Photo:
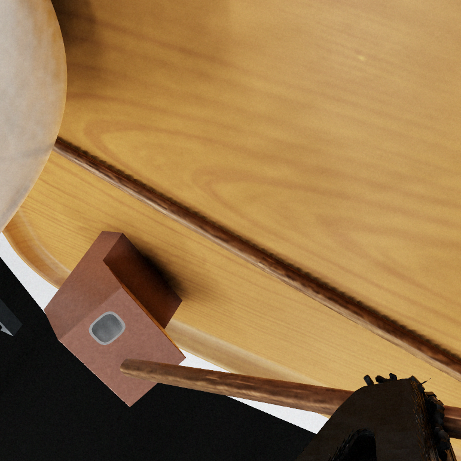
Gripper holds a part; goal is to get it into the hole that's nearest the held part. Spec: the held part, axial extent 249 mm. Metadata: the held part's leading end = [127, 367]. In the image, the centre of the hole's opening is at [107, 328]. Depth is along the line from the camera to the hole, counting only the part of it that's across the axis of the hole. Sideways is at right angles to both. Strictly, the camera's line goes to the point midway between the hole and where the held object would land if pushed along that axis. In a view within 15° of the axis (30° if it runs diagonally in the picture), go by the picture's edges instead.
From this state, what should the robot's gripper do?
Swing the part's back end 20.7° to the left and 16.9° further from the camera, pivoting on its leading end. Then guide it straight in.

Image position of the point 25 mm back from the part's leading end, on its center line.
[162, 373]

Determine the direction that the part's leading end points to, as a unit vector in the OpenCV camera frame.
[-0.59, 0.06, 0.80]

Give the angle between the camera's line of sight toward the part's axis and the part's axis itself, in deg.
28.5

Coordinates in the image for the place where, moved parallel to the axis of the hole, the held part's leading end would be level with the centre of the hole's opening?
[102, 327]

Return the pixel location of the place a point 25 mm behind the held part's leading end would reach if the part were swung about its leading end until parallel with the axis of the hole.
[151, 405]
